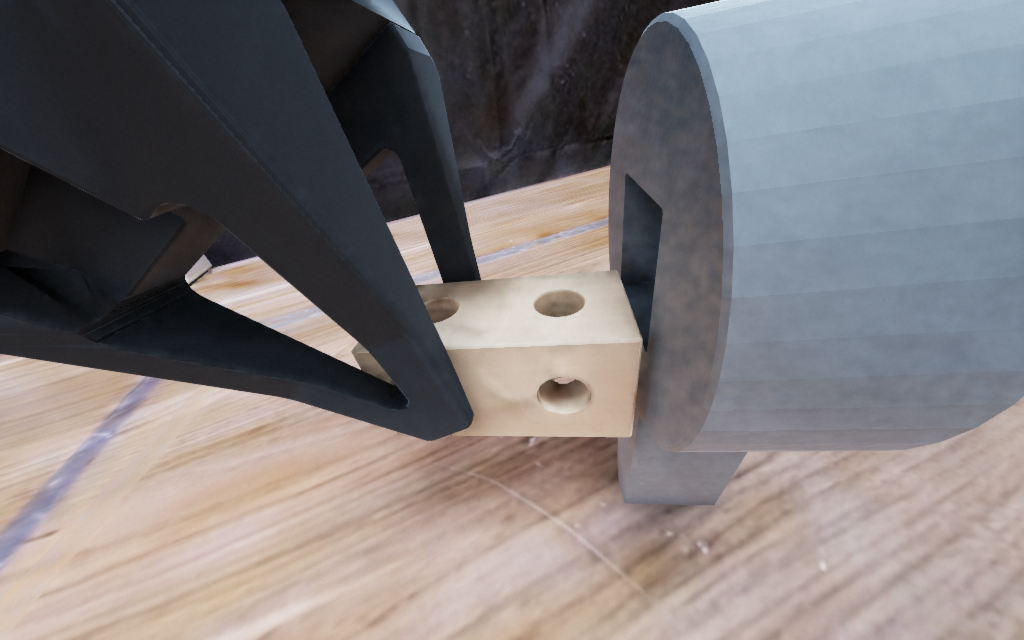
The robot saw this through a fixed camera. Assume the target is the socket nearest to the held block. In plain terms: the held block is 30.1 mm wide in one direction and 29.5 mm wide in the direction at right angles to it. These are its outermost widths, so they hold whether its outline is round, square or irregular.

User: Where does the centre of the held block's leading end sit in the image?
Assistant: (624, 349)

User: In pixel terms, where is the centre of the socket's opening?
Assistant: (635, 258)

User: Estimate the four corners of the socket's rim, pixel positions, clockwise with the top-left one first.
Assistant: (625, 171), (663, 209), (646, 354), (620, 285)

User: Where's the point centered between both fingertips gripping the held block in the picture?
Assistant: (467, 383)

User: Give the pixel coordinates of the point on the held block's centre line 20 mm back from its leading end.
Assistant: (544, 352)

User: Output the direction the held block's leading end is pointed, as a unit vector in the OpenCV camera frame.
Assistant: [0.98, -0.05, -0.17]

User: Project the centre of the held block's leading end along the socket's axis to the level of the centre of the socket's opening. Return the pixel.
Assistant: (637, 349)

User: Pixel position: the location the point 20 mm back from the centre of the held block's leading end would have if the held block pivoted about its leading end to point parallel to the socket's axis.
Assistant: (544, 354)

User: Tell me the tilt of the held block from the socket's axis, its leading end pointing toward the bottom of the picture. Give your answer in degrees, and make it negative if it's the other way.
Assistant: 1

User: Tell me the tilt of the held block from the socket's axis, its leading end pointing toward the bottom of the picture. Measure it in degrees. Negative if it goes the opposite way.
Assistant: 1

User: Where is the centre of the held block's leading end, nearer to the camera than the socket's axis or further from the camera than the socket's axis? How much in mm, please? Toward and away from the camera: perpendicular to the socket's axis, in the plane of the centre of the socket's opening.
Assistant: 4.6 mm further

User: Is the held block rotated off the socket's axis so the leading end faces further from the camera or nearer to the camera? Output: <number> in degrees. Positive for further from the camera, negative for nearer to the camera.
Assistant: 0

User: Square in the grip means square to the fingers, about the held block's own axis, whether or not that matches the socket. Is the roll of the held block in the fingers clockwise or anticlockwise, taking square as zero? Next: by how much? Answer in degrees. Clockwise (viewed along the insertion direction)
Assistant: 1° clockwise
